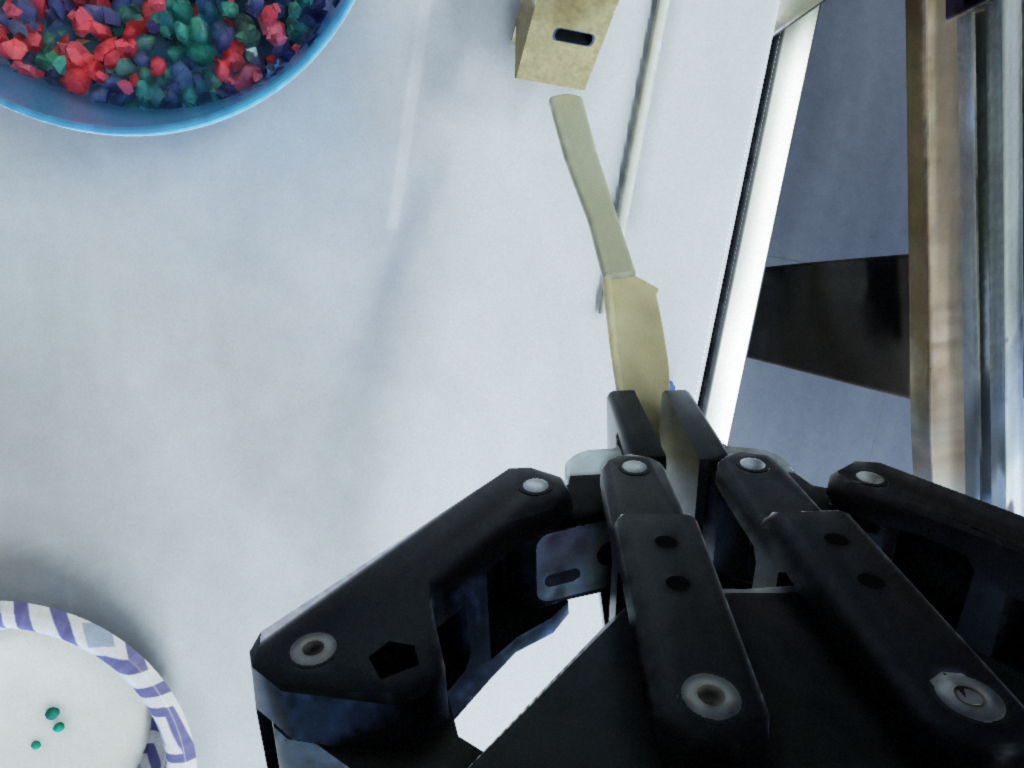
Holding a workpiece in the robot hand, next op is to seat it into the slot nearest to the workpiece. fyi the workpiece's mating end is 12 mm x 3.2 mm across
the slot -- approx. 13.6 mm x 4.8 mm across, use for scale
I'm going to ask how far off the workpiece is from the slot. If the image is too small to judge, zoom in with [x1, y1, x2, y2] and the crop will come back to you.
[490, 0, 700, 210]
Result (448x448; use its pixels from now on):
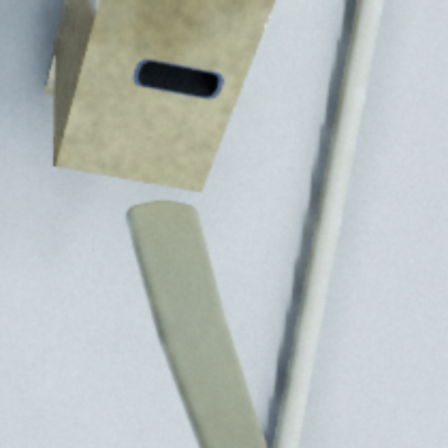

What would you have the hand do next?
Tilt the workpiece's tail end 7 deg left and 7 deg away from the camera, pivoting on its leading end. Turn it 8 deg clockwise, as seen from its tail end. Move the workpiece 4 mm right and 2 mm toward the camera. Then slide it straight in.
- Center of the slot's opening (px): [178, 79]
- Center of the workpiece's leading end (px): [158, 205]
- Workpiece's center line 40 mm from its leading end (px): [197, 374]
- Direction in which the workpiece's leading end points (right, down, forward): [-0.10, -0.84, 0.53]
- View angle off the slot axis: 40 deg
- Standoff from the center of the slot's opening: 25 mm
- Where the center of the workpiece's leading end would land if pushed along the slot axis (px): [156, 93]
